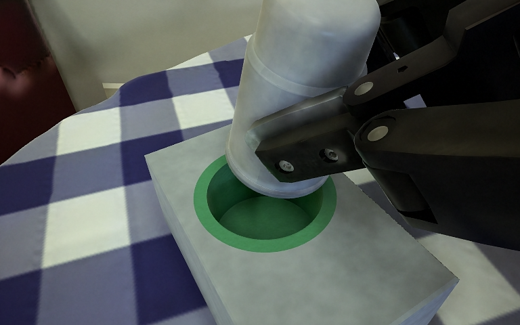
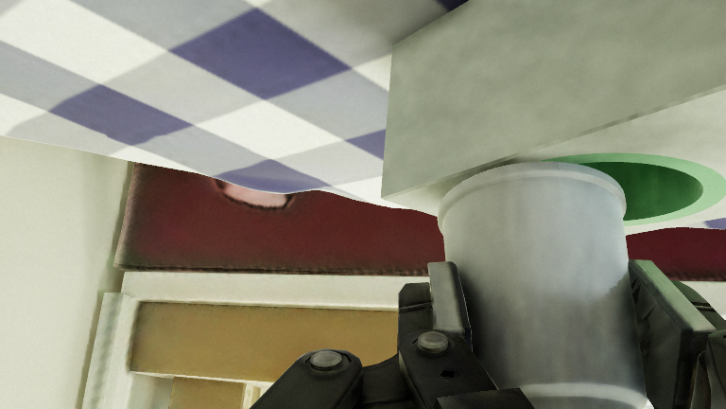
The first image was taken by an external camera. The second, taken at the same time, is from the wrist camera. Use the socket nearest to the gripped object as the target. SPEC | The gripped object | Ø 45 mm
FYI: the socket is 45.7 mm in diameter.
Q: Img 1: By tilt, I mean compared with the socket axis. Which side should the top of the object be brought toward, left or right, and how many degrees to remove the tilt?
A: Left, 10°

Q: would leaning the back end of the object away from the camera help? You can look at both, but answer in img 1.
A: yes

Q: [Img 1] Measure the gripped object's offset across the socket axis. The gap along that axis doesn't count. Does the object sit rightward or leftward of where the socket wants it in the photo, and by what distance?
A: Rightward, 5.6 mm

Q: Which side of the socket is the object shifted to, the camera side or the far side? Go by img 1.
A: The far side, 16.7 mm.
